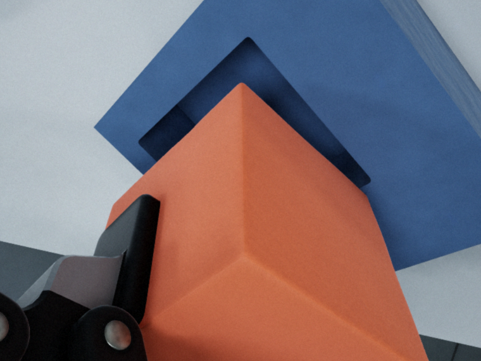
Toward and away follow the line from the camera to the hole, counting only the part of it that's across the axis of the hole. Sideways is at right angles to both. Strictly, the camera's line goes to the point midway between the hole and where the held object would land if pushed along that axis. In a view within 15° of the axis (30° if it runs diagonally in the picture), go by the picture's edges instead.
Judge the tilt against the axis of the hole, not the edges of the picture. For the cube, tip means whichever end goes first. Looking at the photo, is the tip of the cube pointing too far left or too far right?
It's pointing too far left.
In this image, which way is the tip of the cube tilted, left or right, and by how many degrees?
Left, 18.5 degrees
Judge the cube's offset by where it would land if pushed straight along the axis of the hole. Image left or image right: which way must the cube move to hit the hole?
Image left
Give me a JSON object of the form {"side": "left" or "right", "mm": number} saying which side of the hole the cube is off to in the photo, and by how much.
{"side": "right", "mm": 5.2}
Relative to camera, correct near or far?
Near
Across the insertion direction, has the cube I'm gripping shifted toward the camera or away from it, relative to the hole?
It has shifted away from the camera.
